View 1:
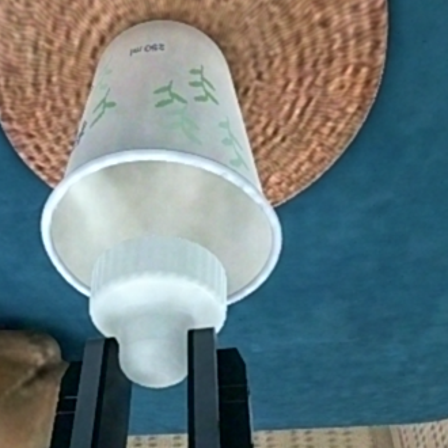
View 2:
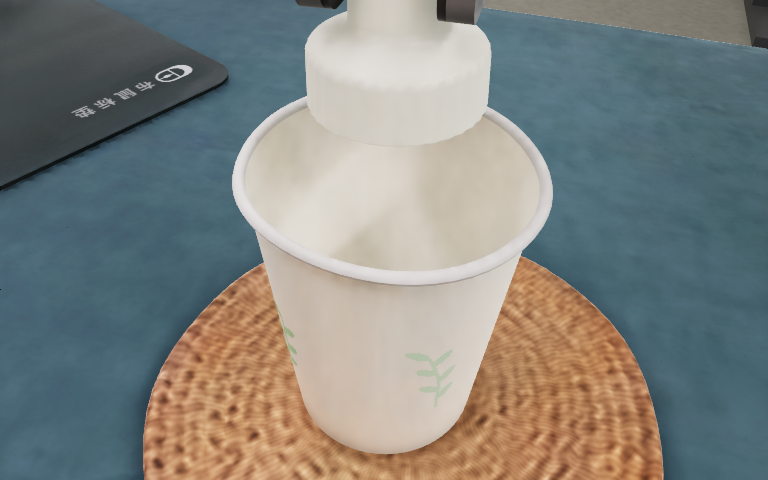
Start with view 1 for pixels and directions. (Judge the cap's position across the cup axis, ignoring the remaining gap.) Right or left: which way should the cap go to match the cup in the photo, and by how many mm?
Right, 1.3 mm

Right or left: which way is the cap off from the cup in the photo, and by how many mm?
Left, 1.3 mm

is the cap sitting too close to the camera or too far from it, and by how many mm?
too close to the camera, 2.9 mm

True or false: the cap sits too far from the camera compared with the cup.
False

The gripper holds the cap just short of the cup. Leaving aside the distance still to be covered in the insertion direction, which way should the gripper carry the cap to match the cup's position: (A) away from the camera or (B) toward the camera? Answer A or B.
A
